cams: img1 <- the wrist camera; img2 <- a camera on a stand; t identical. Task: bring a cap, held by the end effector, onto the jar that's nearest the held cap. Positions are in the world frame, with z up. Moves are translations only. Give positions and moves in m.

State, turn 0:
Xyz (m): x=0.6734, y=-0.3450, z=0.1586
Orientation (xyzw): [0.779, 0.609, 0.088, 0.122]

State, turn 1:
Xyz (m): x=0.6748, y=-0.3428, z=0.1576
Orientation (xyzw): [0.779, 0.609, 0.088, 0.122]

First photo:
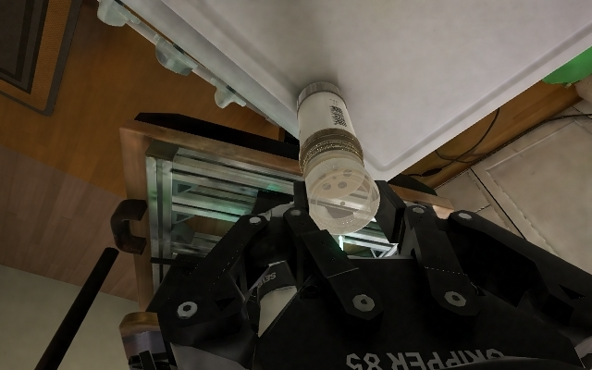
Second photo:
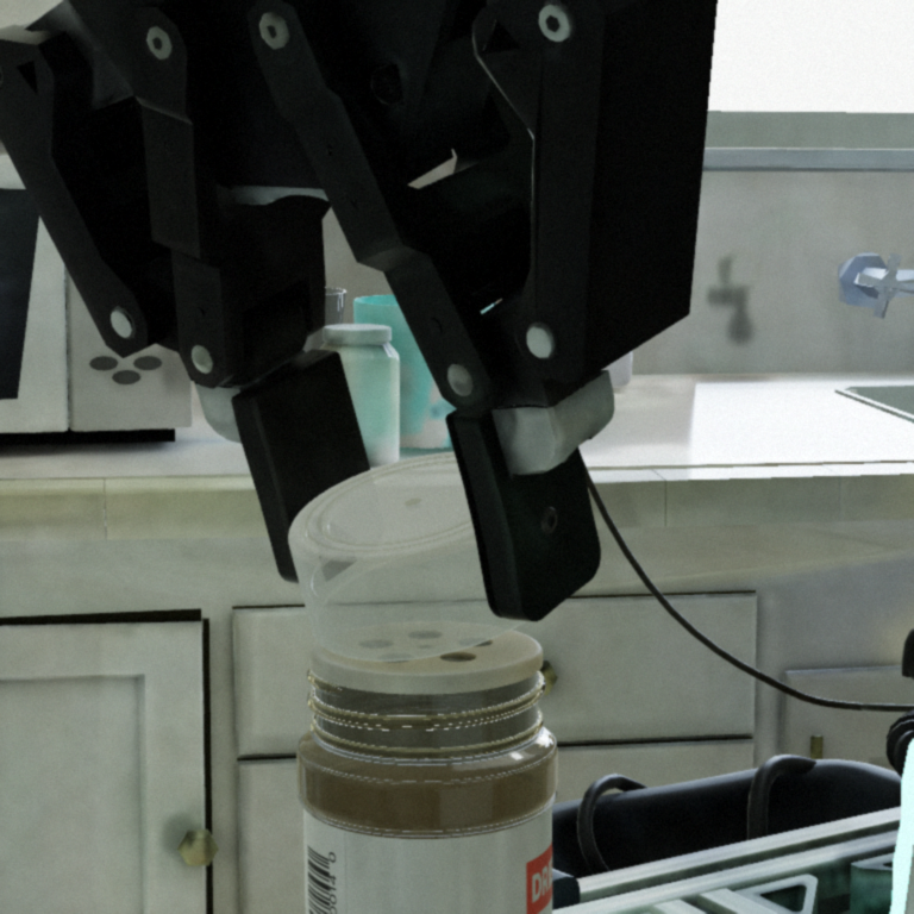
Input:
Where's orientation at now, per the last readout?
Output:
[0.779, 0.609, 0.088, 0.122]
